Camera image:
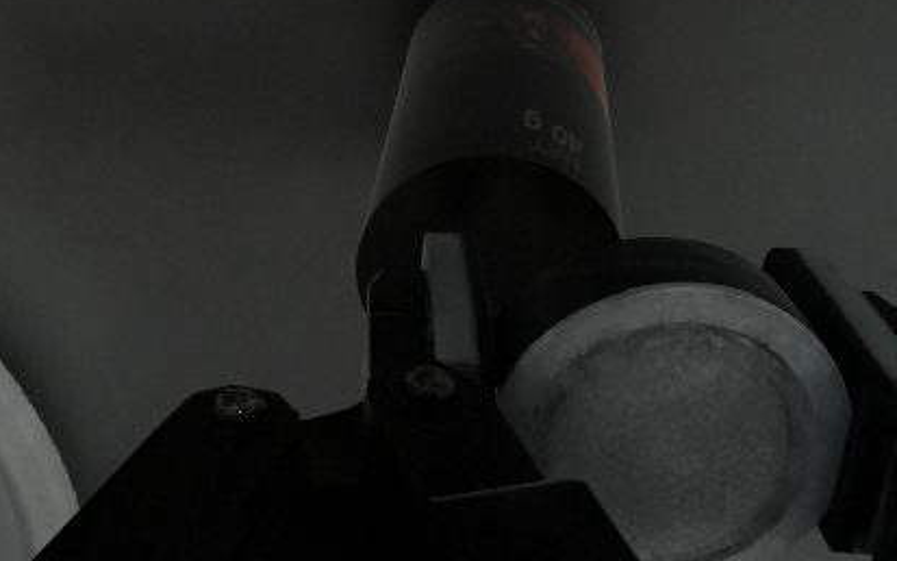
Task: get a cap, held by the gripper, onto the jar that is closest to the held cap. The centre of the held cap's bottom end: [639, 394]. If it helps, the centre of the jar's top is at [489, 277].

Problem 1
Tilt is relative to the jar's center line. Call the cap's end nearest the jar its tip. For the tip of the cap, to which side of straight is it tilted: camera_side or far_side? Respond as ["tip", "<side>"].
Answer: ["tip", "far_side"]
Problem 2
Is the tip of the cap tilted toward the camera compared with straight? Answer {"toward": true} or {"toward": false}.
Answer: {"toward": false}
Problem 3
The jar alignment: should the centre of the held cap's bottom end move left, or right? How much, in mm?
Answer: left, 19 mm
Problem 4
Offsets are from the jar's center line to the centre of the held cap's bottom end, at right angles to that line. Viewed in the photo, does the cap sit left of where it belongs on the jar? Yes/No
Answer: No
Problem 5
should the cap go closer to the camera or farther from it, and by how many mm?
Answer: farther from the camera, 6 mm
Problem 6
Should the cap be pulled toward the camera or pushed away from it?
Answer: pushed
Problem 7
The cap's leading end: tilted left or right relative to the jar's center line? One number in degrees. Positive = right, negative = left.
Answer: -9
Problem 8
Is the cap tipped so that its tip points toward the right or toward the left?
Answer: Its tip points toward the left.
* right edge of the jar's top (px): [629, 275]
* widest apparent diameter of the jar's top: 271 px
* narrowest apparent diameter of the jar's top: 231 px
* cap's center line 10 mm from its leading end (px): [659, 440]
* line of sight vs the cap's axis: 33°
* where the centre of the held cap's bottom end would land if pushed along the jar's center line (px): [621, 236]
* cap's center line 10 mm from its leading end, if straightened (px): [645, 446]
